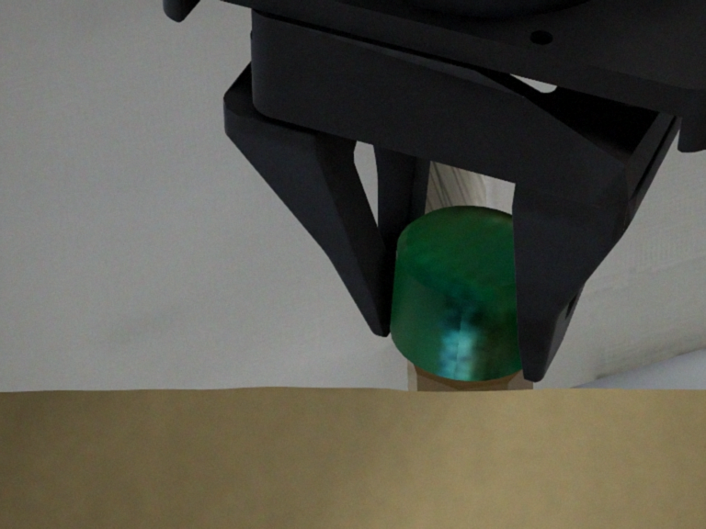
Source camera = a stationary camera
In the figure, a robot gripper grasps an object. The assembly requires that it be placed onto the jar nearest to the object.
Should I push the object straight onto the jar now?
No. Swing the object's rear end 4.7 degrees left and 2.4 degrees away from the camera, pivoting on its leading end. Then push it straight on.

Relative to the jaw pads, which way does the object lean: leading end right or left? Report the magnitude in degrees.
left, 0.2 degrees

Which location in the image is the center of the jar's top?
(469, 351)

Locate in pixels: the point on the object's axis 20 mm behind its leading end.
(472, 255)

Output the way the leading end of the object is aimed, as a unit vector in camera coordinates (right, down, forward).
[-0.04, 0.80, 0.60]

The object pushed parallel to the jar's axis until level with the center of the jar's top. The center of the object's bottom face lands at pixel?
(465, 351)
